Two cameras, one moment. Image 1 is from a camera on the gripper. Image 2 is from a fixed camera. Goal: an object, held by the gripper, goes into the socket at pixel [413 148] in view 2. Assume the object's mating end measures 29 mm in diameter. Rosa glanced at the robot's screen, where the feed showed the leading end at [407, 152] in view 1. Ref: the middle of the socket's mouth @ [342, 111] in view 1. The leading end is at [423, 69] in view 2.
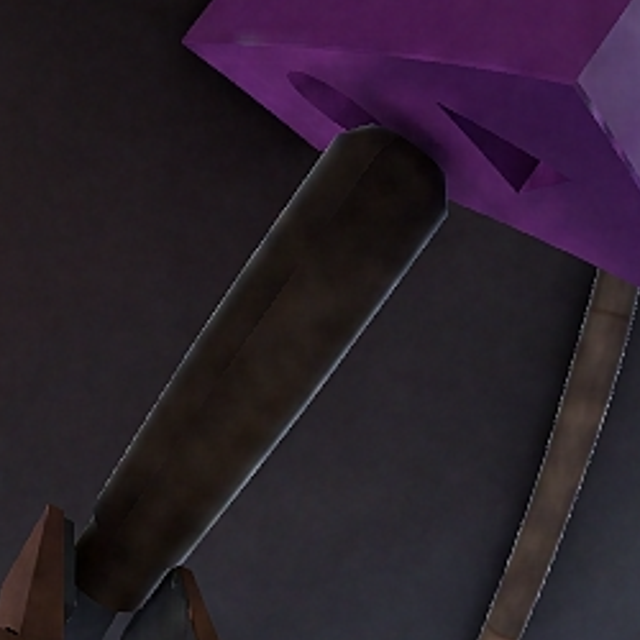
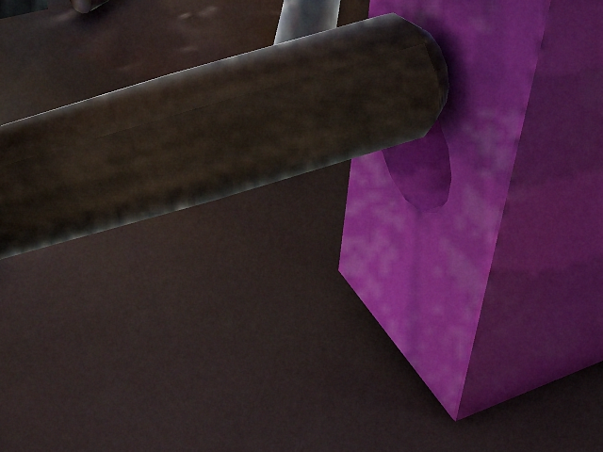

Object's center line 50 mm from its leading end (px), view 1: [272, 341]
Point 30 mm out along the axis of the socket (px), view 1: [270, 209]
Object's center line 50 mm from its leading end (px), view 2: [225, 127]
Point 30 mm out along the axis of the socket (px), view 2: [304, 182]
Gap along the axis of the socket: 3.7 mm
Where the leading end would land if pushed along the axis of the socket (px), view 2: [437, 65]
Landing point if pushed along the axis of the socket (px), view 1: [416, 139]

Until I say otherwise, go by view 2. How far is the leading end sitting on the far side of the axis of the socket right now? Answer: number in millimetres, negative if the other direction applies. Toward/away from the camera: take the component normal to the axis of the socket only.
-22.1

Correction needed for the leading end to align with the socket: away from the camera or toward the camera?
Away

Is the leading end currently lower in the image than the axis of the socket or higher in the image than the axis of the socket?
Higher

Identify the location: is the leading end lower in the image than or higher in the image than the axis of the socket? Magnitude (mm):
Higher, 16.9 mm

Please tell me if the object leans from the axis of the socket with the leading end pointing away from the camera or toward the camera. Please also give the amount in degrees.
Away, 1 degree
